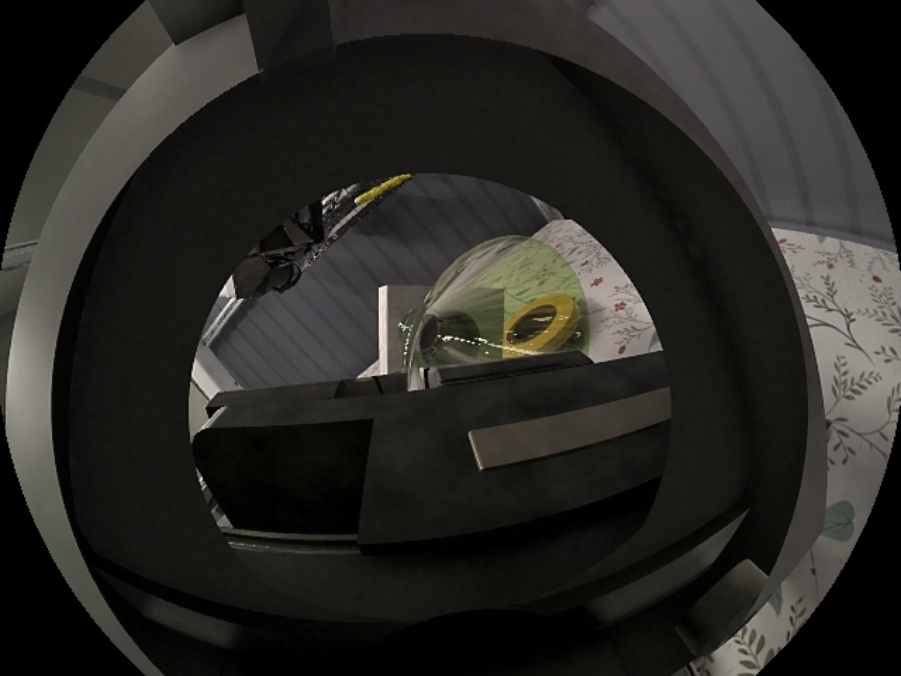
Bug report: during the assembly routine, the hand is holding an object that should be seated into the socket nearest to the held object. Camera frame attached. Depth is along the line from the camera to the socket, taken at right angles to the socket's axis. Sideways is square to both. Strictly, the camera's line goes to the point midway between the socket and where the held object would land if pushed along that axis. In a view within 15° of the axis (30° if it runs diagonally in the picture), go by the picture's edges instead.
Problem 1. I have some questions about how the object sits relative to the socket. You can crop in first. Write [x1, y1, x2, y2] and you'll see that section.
[300, 240, 510, 450]
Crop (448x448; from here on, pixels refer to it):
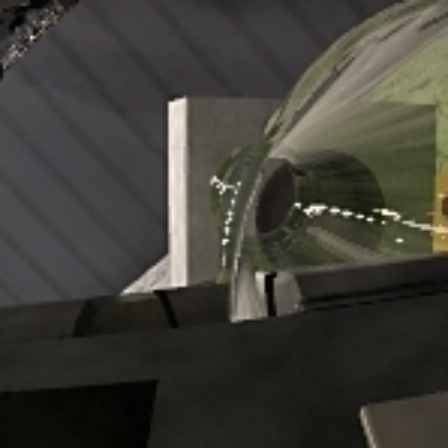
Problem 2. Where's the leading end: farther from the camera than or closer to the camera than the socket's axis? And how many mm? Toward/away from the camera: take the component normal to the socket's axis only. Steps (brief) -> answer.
Leading end at x=258, y=194, socket at x=322, y=217
Gap along the axis ≈ 7.8 mm
Pushed straight in, it lands at x=251, y=192
Its miss has a component of 75.9 px closer to the camera
Scale that way ≈ 3.31 px/mm
Offset = 75.9 / 3.31 = 22.9 mm
Answer: Closer, 22.9 mm
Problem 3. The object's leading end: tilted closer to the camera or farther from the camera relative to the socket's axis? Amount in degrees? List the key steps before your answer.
If it were straight, the object would be seen about 15° from end-on
It's seen about 29° from end-on
Its back end leans 29 - 15 = 14° farther from the camera, so its leading end points closer to the camera
Answer: Closer, 14 degrees
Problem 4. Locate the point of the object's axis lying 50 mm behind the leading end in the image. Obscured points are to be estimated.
x=368, y=234
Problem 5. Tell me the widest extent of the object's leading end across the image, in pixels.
111 px
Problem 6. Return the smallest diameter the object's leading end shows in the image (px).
97 px
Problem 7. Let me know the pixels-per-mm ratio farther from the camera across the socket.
3.2
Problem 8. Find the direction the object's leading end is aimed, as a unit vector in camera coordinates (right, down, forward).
[-0.54, -0.18, 0.82]
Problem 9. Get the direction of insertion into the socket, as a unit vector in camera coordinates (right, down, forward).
[-0.33, -0.12, 0.94]
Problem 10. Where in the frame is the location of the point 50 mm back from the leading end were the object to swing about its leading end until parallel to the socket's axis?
x=317, y=218
